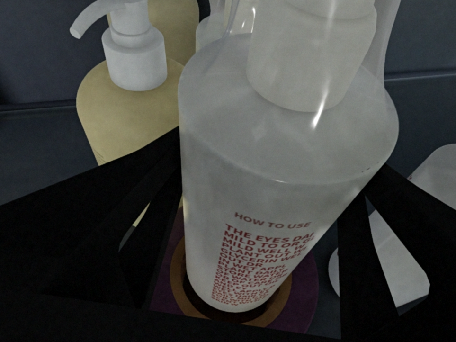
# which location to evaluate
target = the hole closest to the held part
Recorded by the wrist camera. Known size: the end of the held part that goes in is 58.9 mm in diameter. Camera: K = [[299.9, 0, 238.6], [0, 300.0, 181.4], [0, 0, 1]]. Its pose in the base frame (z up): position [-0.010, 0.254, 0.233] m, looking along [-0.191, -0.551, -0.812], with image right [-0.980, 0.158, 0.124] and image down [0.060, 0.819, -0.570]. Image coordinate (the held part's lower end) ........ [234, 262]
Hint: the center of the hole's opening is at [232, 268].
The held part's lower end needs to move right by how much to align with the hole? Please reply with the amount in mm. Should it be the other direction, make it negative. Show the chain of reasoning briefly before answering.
Bottom at [234, 262], hole at [232, 268]
Gap along the axis ≈ 1.4 mm
Pushed straight in, it lands at [233, 263]
Its miss has a component of 0.0 px right
Scale that way ≈ 1.61 px/mm
Offset = 0.0 / 1.61 = 0.0 mm
Answer: 0.0
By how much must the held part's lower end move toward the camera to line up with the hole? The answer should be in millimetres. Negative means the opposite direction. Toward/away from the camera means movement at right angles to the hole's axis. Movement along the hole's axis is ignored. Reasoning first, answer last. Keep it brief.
Bottom at [234, 262], hole at [232, 268]
Gap along the axis ≈ 1.4 mm
Pushed straight in, it lands at [233, 263]
Its miss has a component of 5.7 px away from the camera
Scale that way ≈ 1.56 px/mm
Offset = 5.7 / 1.56 = 3.7 mm
Answer: 3.7
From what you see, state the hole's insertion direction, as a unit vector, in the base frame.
[0.00, 0.00, -1.00]
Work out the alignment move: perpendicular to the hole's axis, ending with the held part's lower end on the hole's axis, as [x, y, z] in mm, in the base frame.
[1.6, 3.3, 0.0]
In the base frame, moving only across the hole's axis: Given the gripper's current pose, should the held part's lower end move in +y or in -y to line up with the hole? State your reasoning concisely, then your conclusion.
Move right ≈ 0.0 mm, along [-0.90, 0.43, 0.00]
Move away from the camera ≈ -3.7 mm, along [-0.43, -0.90, 0.00]
y: 0.0 × 0.43 + -3.7 × -0.9 = 3.3 mm
Answer: +y
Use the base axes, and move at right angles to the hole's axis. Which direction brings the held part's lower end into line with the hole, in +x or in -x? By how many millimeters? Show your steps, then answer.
Move right ≈ 0.0 mm, along [-0.90, 0.43, 0.00]
Move away from the camera ≈ -3.7 mm, along [-0.43, -0.90, 0.00]
x: 0.0 × -0.9 + -3.7 × -0.43 = 1.6 mm
Answer: +x, 1.6 mm
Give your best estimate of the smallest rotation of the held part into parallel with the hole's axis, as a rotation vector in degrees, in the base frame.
[1, 0, 0]
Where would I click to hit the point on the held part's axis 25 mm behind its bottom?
[239, 247]
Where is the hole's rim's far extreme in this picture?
[245, 225]
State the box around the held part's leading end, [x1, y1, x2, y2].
[186, 220, 280, 312]
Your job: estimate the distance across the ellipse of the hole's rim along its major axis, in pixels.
102 px
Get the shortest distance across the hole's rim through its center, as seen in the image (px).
99 px
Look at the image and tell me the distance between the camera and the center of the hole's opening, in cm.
19.4 cm
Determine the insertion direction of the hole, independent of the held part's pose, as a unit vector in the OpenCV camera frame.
[-0.12, 0.57, 0.81]
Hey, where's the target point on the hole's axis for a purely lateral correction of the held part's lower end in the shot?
[232, 267]
